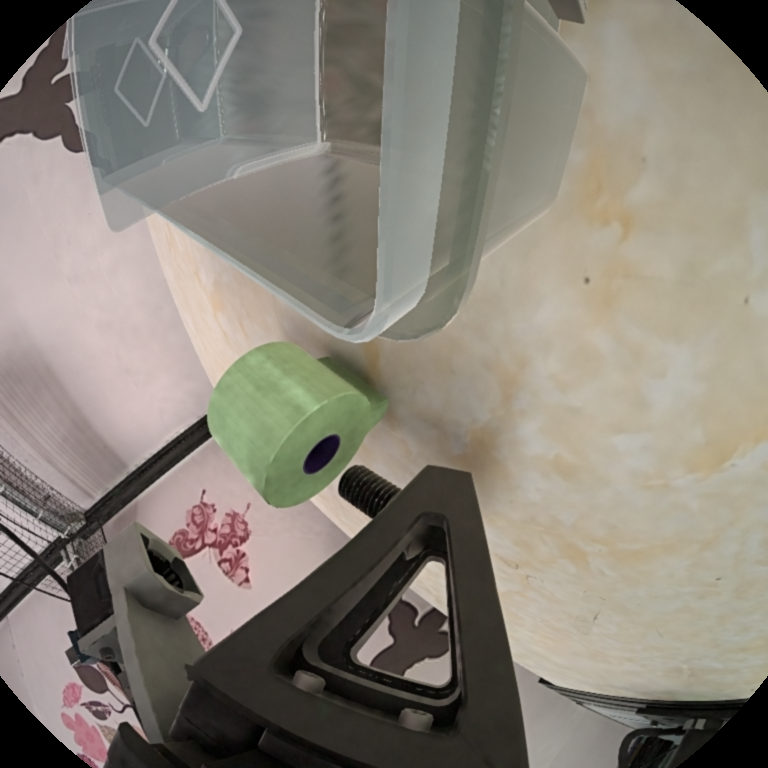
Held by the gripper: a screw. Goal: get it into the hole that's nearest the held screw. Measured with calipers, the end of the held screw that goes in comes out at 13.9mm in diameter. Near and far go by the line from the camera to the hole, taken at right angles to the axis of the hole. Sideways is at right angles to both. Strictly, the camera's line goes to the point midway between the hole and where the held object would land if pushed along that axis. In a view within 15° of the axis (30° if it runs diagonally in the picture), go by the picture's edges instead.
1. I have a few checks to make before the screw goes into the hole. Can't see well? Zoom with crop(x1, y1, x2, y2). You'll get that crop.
crop(240, 380, 450, 590)
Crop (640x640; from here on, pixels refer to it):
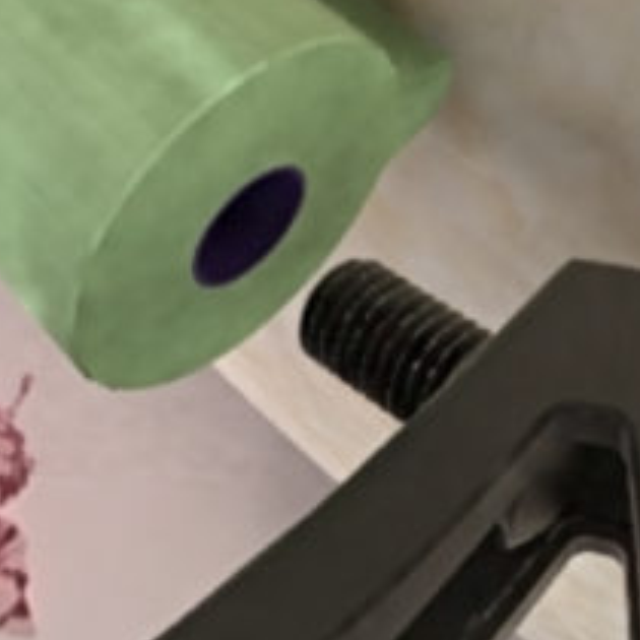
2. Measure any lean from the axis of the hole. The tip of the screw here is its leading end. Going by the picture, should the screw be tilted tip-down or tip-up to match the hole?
tip-up
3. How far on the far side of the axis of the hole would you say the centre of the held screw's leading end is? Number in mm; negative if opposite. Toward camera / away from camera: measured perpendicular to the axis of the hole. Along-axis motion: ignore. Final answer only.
4.8
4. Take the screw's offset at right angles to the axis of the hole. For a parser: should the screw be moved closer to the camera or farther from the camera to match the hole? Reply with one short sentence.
It should be moved closer to the camera.
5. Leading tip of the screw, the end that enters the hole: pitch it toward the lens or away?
Toward the lens
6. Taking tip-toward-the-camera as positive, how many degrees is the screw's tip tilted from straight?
-13 degrees
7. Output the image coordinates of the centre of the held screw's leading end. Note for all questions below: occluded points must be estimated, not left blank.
[334, 305]
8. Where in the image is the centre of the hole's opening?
[250, 228]
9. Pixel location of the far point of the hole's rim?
[272, 247]
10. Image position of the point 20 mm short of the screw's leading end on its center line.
[467, 394]
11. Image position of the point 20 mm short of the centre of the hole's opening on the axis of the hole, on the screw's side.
[375, 337]
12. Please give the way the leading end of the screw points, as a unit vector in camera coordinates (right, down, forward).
[-0.76, -0.33, 0.57]
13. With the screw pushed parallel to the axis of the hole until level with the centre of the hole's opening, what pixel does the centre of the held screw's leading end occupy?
[261, 241]
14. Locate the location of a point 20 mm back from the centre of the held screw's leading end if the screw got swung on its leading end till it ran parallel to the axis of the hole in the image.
[464, 415]
